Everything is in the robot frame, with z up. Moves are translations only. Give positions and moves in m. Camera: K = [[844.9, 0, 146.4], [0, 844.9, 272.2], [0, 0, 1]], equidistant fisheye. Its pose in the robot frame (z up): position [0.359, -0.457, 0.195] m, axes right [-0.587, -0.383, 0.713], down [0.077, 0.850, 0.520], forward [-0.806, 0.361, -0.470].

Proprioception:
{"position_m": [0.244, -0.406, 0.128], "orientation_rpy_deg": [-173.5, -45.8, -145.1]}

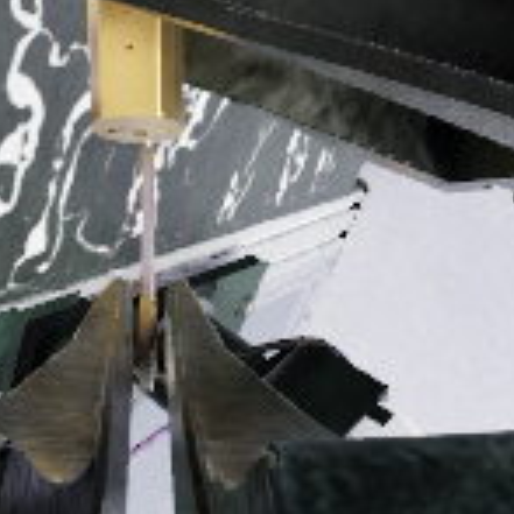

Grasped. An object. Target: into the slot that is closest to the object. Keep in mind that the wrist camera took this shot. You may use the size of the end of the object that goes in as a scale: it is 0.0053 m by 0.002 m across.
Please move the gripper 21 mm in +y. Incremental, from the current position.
[0.000, 0.021, 0.000]
